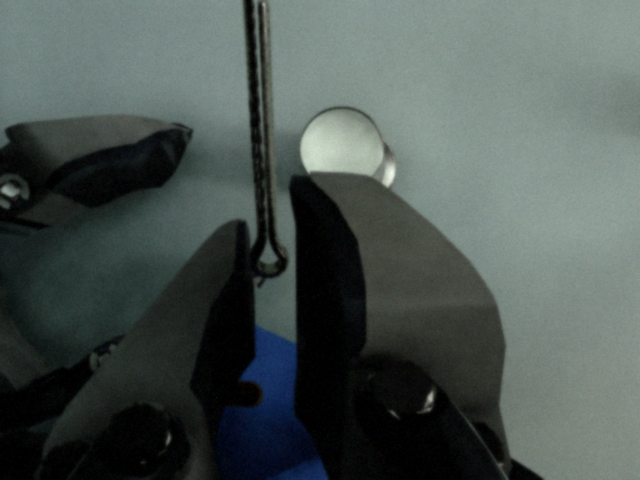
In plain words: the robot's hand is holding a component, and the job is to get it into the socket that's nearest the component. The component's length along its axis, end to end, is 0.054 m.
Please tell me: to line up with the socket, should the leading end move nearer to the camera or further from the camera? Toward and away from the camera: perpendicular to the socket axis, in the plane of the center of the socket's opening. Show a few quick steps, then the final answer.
Leading end at (269, 276), socket at (234, 393)
Gap along the axis ≈ 29.9 mm
Pushed straight in, it lands at (252, 388)
Its miss has a component of 7.3 px further from the camera
Scale that way ≈ 3.39 px/mm
Offset = 7.3 / 3.39 = 2.2 mm
=> Nearer

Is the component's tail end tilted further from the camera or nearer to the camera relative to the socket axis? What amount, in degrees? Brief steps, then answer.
If it were straight, the component would be seen about 54° from end-on
It's seen about 55° from end-on
Its tail end leans 55 - 54 = 1° further from the camera, so its leading end points nearer to the camera
=> Further, 1°

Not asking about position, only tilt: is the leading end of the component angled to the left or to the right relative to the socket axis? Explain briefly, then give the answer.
Leading end at (269, 276)
30 mm back along its center line: (262, 131)
If it were straight, that would be at (292, 134)
The difference has a component of 30.1 px to the left
At about 5.91 px/mm, that's 30.1 / 5.91 = 5.1 mm
Its tail end leans asin(5.1 / 30) = 10° that way, so its leading end points to the right
=> Right

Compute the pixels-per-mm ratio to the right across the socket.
4.7

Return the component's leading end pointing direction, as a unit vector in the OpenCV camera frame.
[0.00, 0.85, 0.53]

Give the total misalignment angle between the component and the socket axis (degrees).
10°
